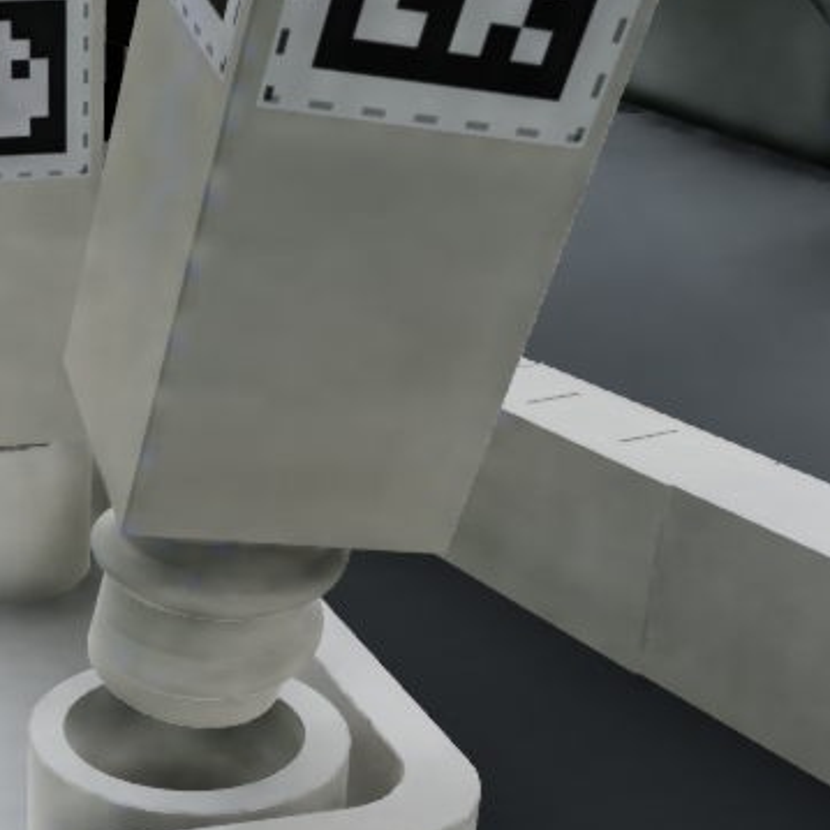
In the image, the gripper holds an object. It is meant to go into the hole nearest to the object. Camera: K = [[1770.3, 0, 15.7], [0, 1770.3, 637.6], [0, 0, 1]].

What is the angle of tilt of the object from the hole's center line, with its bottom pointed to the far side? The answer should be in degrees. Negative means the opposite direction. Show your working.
If it were straight, the object would be seen about 63° from end-on
It's seen about 54° from end-on
Its back end leans 63 - 54 = 9° to the near side, so its bottom points to the far side
Answer: 9
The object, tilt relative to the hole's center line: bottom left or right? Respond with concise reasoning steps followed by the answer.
Bottom at (182, 668)
50 mm back along its center line: (314, 211)
If it were straight, that would be at (201, 170)
The difference has a component of 111.9 px right
At about 11.58 px/mm, that's 111.9 / 11.58 = 9.7 mm
Its back end leans asin(9.7 / 50) = 11° that way, so its bottom points left
Answer: left
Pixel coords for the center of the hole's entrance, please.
(183, 727)
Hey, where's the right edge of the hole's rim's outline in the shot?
(304, 732)
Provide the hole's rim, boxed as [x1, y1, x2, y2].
[64, 672, 303, 789]
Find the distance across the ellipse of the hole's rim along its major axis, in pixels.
239 px
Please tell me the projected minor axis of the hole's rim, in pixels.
116 px
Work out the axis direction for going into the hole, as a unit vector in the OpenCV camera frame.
[0.01, 0.90, 0.45]
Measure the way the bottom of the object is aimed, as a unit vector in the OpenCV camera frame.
[-0.17, 0.79, 0.59]
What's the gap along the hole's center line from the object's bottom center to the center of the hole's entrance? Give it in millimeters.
5.7 mm
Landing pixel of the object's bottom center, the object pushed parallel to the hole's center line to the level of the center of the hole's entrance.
(180, 717)
